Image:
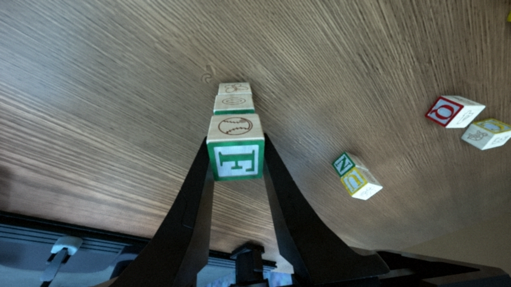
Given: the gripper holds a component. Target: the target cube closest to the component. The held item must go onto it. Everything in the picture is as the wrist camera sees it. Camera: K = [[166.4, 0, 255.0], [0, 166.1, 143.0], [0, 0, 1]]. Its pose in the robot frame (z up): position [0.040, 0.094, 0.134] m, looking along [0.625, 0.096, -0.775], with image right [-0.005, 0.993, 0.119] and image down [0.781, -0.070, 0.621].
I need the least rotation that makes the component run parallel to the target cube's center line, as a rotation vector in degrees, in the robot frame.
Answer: [-1, 1, 0]

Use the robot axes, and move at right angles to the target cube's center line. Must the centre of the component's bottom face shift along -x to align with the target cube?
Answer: no

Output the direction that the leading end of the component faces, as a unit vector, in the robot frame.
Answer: [0.03, 0.02, -1.00]

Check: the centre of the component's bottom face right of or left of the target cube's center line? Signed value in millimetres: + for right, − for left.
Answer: 0

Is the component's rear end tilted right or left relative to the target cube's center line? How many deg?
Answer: 1° left

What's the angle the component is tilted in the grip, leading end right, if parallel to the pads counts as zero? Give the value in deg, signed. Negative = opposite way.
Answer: 0

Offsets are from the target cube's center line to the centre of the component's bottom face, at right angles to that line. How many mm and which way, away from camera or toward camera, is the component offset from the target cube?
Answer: 4 mm toward the camera.

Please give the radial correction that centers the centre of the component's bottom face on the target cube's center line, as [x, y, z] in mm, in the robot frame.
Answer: [3.7, -0.6, 0.0]
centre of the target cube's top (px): x=235, y=127
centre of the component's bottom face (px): x=236, y=132
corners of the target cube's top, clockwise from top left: x=213, y=111, x=254, y=109, x=254, y=140, x=219, y=143
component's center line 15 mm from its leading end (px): x=237, y=146
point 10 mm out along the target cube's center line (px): x=236, y=134
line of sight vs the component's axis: 33°
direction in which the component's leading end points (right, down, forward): [-0.10, -0.60, 0.79]
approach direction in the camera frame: [-0.12, -0.62, 0.78]
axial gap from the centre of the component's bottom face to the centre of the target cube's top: 13 mm
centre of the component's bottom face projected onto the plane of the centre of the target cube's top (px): x=236, y=123
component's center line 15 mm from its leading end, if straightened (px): x=237, y=146
